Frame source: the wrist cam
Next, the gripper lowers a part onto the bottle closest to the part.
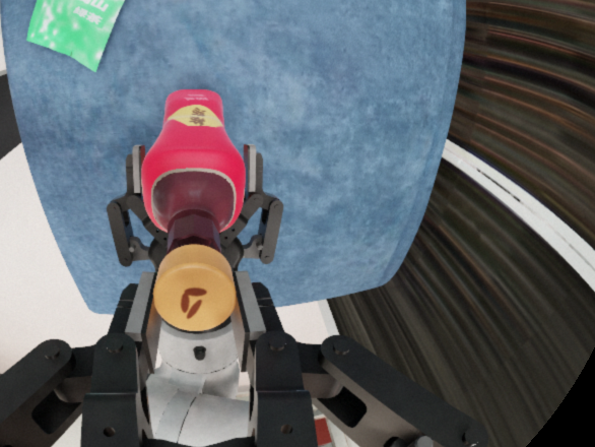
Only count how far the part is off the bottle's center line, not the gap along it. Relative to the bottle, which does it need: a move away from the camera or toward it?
away

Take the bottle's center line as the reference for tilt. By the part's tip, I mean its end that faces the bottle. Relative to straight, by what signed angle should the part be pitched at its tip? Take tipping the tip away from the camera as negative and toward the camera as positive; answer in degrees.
+20°

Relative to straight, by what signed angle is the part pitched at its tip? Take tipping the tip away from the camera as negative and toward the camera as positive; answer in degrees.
-20°

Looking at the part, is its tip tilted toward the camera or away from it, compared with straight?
away
